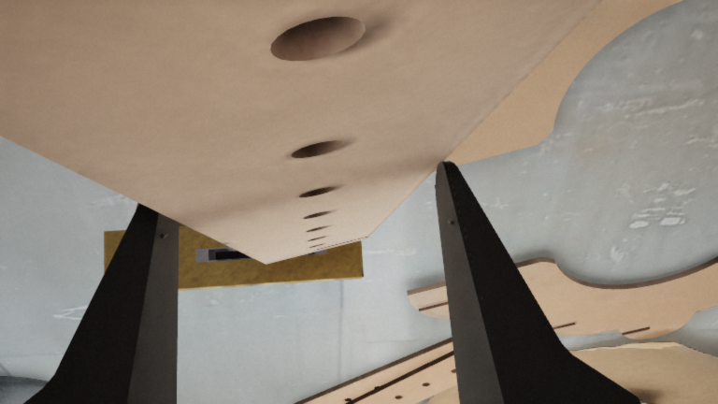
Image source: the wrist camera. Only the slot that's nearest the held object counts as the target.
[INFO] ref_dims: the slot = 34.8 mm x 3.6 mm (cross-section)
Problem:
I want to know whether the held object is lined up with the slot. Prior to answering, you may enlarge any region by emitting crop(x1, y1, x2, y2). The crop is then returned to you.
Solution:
crop(80, 44, 440, 404)
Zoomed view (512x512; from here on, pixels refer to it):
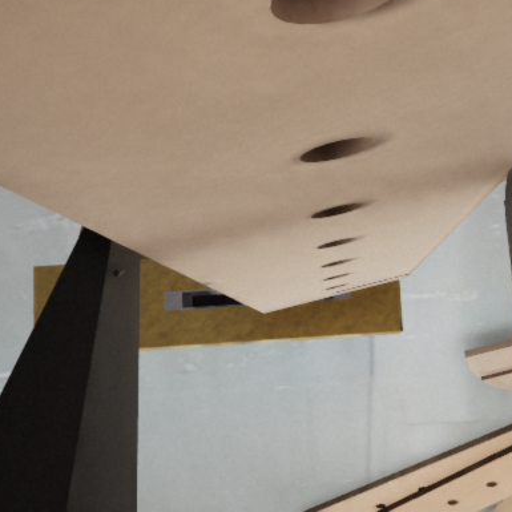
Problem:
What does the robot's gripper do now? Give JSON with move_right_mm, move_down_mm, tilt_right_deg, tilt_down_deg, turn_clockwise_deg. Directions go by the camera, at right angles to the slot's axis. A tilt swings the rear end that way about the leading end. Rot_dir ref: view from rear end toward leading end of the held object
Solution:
{"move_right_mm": -17.7, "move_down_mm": 1.5, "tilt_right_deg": -1, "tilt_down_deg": 0, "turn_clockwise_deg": 11}
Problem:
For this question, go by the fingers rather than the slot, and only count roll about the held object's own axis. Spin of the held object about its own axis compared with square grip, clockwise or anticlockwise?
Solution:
anticlockwise
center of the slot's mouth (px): (258, 295)
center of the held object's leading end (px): (334, 289)
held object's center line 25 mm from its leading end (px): (334, 280)
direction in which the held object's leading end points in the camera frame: [-0.07, 0.14, 0.99]
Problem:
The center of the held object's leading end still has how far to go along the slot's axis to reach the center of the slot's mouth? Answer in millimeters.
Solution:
Unclear when looking along the axis: roughly 0 to 11 mm. A look from the side would help.
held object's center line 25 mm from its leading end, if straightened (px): (331, 279)
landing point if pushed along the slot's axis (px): (334, 289)
